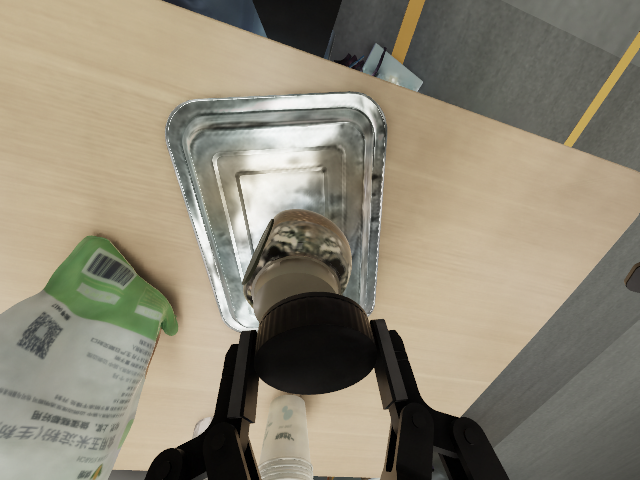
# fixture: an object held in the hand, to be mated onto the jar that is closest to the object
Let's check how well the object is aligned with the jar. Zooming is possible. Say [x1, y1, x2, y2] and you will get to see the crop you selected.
[200, 240, 390, 430]
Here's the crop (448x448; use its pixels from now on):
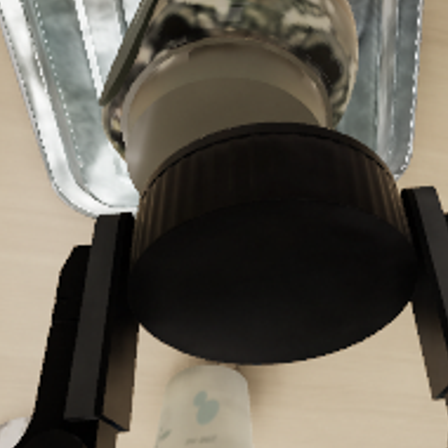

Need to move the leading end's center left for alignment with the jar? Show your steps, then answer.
Leading end at (269, 215), jar at (227, 160)
Gap along the axis ≈ 19.3 mm
Pushed straight on, it lands at (266, 159)
Its miss has a component of 39.1 px right
Scale that way ≈ 3.64 px/mm
Offset = 39.1 / 3.64 = 10.7 mm
Answer: yes

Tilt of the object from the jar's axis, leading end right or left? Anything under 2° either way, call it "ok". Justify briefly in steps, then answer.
Leading end at (269, 215)
10 mm back along its center line: (272, 252)
If it were straight, that would be at (271, 249)
The difference has a component of 0.4 px right
At about 4.37 px/mm, that's 0.4 / 4.37 = 0.1 mm
Its rear end leans asin(0.1 / 10) = 1° that way, so its leading end points left
Answer: ok

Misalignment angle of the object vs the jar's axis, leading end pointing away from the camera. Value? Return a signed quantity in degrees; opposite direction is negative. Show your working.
If it were straight, the object would be seen about 48° from end-on
It's seen about 54° from end-on
Its rear end leans 54 - 48 = 6° away from the camera, so its leading end points towards the camera
Answer: -6

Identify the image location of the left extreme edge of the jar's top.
(124, 164)

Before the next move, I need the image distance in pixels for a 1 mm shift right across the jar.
3.7

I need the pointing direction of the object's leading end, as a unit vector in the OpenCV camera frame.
[-0.07, -0.53, 0.84]

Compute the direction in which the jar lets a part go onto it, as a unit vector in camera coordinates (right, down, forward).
[-0.07, -0.44, 0.89]

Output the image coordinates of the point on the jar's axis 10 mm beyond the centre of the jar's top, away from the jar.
(226, 187)

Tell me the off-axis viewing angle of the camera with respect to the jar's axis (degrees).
42°

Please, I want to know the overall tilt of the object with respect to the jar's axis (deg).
6°
